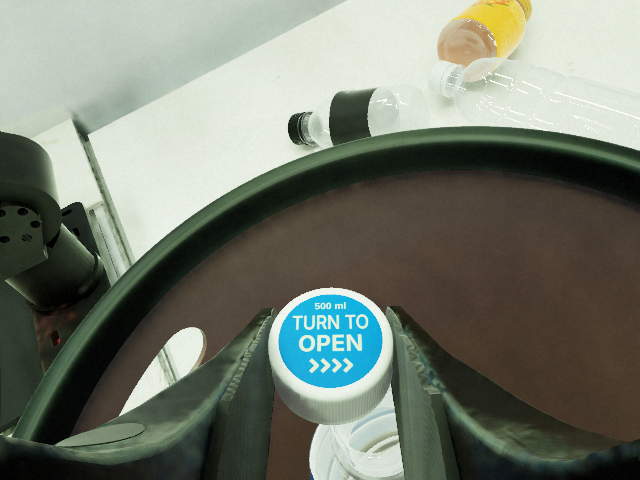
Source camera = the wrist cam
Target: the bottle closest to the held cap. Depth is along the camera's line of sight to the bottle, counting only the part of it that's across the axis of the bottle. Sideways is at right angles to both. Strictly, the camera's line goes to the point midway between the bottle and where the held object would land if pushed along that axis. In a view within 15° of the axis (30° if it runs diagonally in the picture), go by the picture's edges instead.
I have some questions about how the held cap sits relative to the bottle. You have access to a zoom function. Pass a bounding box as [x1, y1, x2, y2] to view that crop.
[260, 260, 480, 480]
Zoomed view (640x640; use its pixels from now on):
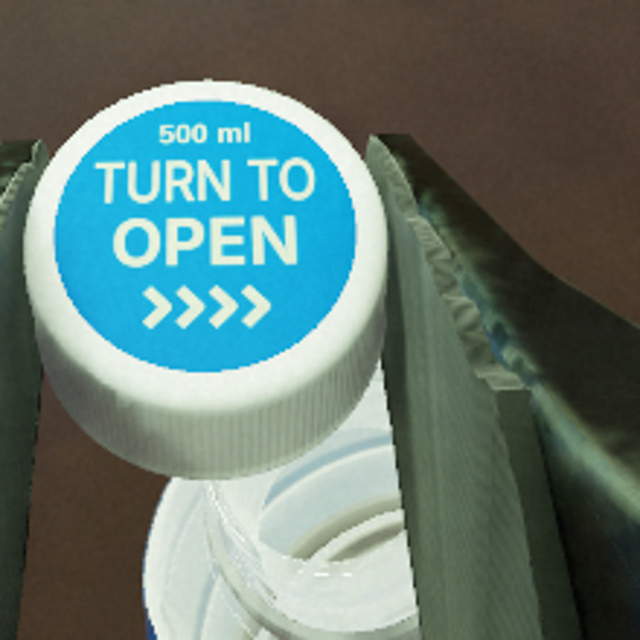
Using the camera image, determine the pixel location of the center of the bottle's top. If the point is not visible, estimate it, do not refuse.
[325, 444]
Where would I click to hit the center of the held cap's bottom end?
[210, 307]
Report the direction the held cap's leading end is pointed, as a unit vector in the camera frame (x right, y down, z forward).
[0.05, 0.62, 0.78]
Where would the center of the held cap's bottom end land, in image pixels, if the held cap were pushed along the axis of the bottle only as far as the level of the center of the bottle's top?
[255, 397]
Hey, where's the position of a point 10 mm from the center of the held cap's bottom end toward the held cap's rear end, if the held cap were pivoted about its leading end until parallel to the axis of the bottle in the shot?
[184, 257]
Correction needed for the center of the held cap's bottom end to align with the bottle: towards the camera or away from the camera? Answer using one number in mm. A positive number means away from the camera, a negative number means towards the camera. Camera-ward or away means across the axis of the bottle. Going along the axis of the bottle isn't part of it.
-7.5
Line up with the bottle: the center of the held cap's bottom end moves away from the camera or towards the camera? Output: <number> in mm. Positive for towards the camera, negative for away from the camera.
7.5
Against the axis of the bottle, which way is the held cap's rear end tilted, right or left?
Right
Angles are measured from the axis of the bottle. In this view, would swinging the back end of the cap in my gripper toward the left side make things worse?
No
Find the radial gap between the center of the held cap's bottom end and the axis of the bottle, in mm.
8.6
